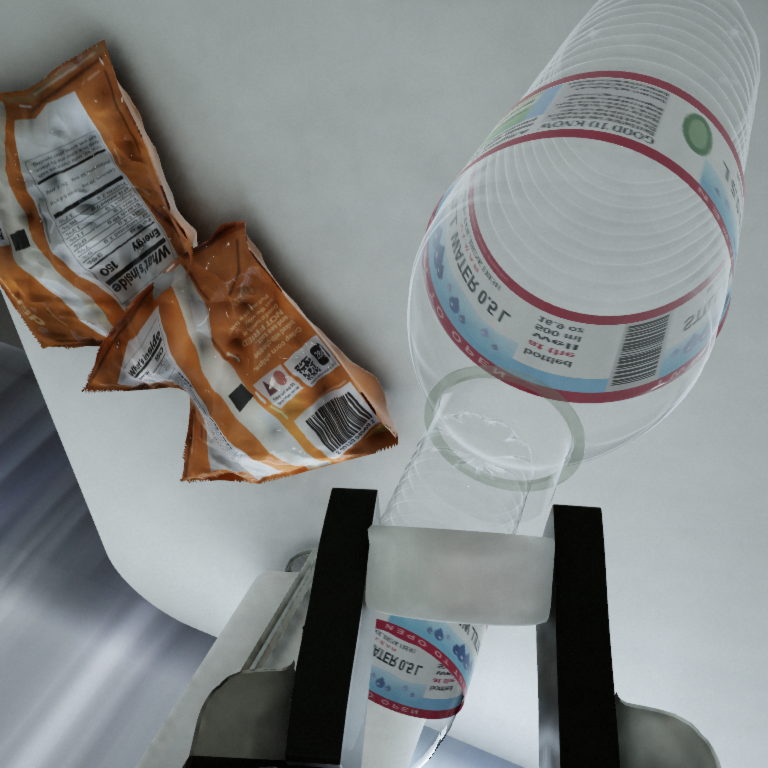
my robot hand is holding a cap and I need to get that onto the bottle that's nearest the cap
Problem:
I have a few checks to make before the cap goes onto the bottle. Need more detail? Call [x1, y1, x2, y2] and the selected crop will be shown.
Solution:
[350, 290, 690, 630]
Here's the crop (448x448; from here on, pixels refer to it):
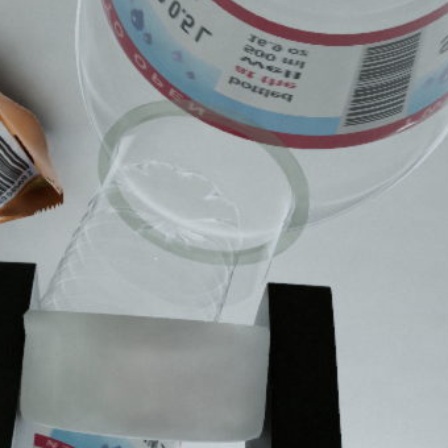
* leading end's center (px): (144, 319)
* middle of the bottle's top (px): (176, 244)
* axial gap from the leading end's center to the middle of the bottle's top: 12.1 mm
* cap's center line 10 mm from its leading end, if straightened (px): (115, 391)
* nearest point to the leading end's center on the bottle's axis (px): (145, 319)
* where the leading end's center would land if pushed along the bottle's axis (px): (175, 244)
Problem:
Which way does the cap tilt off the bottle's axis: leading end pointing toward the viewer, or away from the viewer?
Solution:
toward
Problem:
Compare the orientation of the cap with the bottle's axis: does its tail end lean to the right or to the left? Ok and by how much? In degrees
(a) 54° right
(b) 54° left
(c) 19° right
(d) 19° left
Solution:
c
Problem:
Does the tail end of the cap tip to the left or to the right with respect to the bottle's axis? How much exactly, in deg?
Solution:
19° right
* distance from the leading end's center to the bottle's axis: 0.2 mm
